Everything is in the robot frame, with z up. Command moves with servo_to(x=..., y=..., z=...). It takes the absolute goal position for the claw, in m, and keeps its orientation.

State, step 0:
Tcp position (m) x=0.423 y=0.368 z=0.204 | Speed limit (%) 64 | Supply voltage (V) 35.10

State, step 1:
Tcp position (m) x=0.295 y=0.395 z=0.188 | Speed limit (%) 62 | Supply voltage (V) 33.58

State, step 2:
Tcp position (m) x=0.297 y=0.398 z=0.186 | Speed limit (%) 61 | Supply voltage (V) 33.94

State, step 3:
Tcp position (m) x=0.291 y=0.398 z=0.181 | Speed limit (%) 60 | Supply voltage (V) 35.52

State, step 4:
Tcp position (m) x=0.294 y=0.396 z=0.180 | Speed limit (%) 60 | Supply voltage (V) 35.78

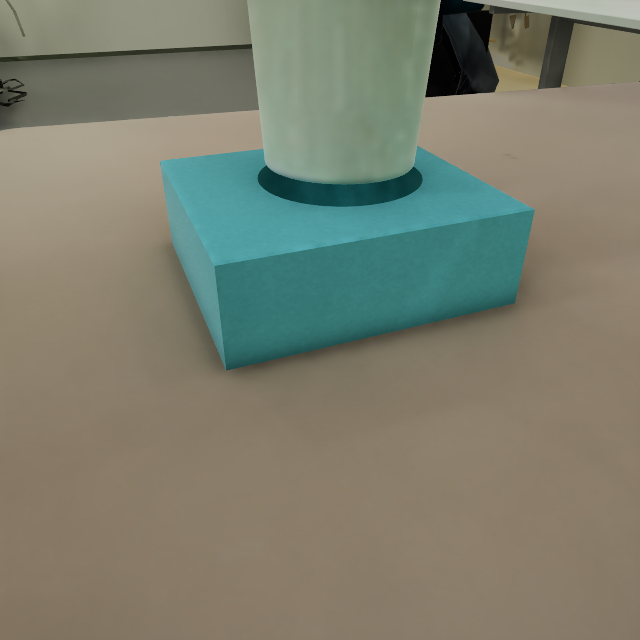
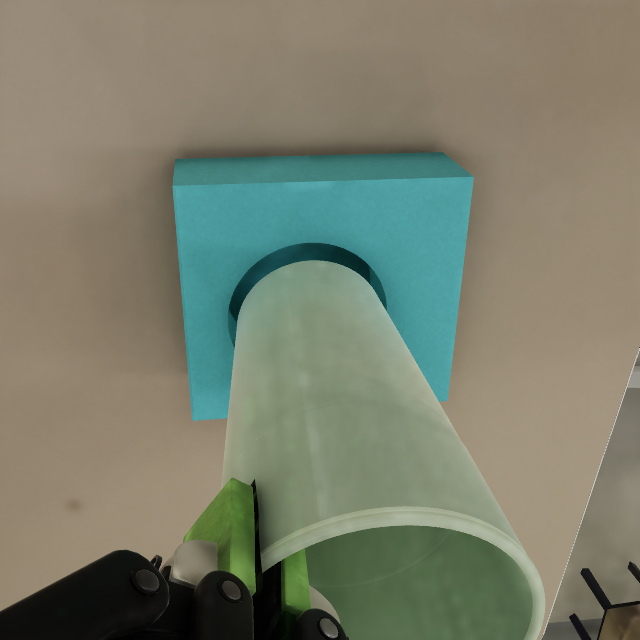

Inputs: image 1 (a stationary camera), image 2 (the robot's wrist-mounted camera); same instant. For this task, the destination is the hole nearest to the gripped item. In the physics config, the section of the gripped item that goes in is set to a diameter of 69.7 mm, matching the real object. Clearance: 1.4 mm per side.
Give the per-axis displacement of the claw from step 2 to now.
x=-0.003 y=-0.002 z=-0.006

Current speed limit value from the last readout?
60%

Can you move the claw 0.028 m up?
servo_to(x=0.294, y=0.396, z=0.208)
